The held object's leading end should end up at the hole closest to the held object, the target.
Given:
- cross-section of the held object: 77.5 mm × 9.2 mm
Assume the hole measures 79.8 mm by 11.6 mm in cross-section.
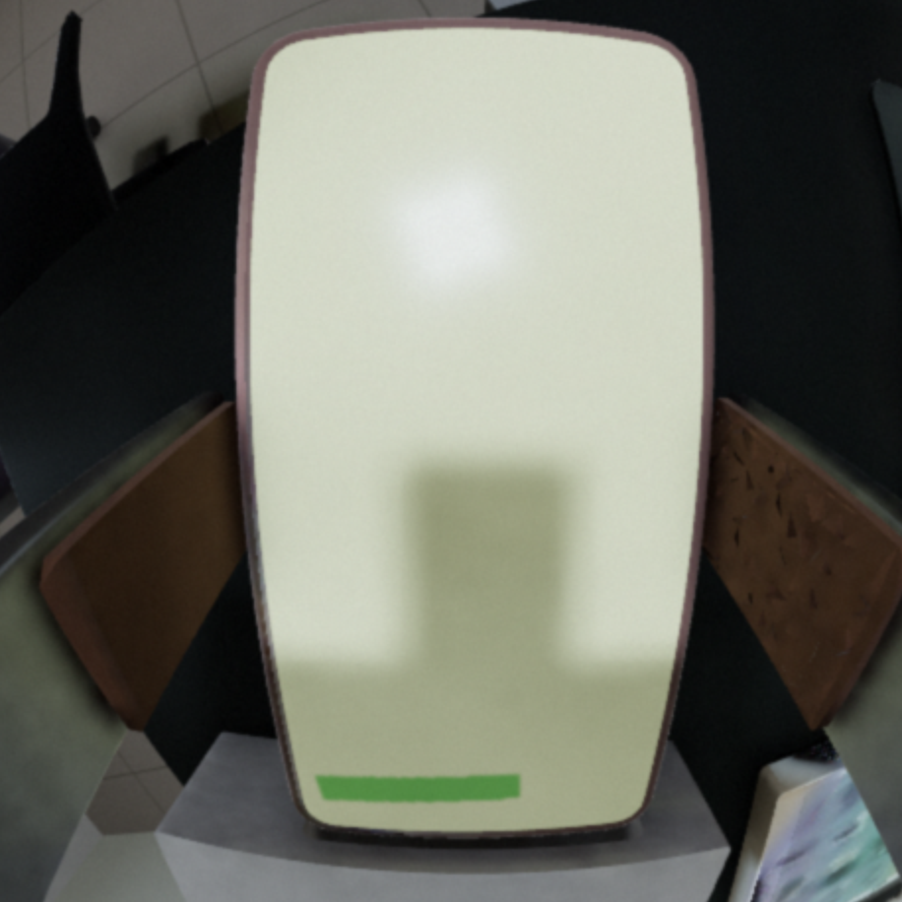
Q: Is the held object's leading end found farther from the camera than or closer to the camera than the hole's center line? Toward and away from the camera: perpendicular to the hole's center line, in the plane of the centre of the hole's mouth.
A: Closer
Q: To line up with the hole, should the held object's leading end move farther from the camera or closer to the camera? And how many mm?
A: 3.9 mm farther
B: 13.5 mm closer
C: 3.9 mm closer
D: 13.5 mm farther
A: A
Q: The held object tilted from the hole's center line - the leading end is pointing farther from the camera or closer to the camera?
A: Farther
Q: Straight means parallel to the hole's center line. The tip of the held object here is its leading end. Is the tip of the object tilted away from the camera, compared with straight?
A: Yes
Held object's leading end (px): (471, 827)
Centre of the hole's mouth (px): (473, 831)
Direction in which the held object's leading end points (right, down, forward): [0.00, 0.98, 0.19]
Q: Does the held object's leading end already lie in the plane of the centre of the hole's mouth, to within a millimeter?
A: No
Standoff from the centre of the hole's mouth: 5.5 mm
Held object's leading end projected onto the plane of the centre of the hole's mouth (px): (471, 843)
